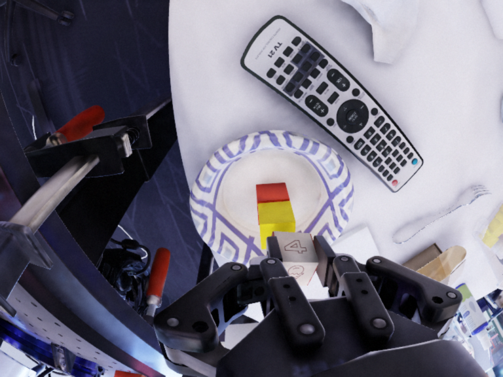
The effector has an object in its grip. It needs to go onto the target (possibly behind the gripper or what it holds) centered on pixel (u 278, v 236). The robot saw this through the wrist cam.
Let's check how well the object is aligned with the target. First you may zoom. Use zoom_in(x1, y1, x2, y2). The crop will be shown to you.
zoom_in(220, 190, 340, 310)
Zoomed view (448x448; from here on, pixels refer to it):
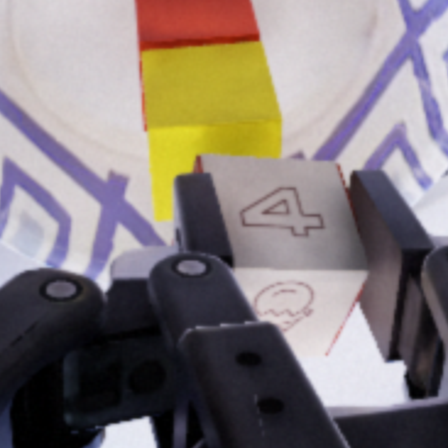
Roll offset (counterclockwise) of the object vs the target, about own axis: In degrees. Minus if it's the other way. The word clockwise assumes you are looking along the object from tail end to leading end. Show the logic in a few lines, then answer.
Across its leading end, its midline runs from (182, 201) to (319, 208)
Matched to the target, that would run from (181, 212) to (322, 197)
So it's rolled about 13° clockwise
=> -13
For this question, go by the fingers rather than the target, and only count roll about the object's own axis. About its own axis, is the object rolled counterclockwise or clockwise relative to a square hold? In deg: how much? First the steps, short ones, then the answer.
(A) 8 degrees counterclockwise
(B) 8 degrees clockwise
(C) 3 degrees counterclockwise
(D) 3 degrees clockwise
Across its leading end, its midline runs from (182, 201) to (319, 208)
Square in the fingers, that would run from (181, 208) to (321, 201)
So it's rolled about 8° clockwise
=> B
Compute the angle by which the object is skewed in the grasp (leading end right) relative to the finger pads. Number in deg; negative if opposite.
-2
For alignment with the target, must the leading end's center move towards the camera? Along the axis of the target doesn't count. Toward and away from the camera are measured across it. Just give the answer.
no
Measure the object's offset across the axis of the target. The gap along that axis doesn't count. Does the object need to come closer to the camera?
No.
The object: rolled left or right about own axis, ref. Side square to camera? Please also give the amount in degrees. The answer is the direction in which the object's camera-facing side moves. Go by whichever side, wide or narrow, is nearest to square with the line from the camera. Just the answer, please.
right, 22 degrees
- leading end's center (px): (252, 205)
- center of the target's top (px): (216, 173)
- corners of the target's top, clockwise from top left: (146, 131), (283, 118), (279, 211), (155, 223)
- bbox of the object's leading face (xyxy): [170, 152, 338, 250]
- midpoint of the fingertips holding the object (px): (275, 213)
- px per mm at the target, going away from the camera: 3.2
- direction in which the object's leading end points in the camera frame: [-0.04, -0.55, 0.84]
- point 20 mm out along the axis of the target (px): (227, 240)
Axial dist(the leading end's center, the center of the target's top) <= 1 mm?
no
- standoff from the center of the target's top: 14.9 mm
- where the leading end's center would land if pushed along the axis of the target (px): (243, 156)
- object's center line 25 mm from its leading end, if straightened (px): (269, 299)
